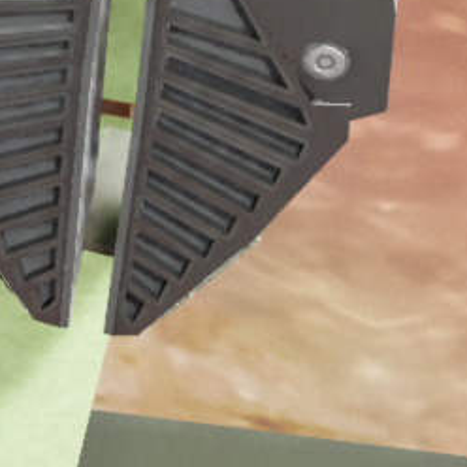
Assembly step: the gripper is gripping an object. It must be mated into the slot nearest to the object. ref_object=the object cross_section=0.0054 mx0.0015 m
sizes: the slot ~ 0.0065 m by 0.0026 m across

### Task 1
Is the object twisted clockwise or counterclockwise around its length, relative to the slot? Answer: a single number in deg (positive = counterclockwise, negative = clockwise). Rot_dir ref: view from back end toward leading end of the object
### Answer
-2
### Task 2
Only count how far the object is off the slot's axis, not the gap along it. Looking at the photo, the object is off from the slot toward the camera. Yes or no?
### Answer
No
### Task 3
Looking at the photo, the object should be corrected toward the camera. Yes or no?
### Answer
Yes
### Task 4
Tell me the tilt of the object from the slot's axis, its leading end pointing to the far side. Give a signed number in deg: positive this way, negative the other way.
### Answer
22
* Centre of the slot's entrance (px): (107, 106)
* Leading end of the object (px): (123, 134)
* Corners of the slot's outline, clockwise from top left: (84, 96), (132, 104), (129, 117), (81, 109)
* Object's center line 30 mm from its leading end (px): (103, 230)
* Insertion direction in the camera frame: [0.06, -0.69, 0.72]
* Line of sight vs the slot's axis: 46 degrees
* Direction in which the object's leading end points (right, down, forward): [0.04, -0.37, 0.93]
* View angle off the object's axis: 24 degrees
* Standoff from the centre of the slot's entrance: 4 mm
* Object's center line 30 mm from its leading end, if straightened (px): (101, 302)
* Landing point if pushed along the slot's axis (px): (125, 112)
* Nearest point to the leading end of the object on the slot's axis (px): (104, 128)
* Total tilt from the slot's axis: 22 degrees
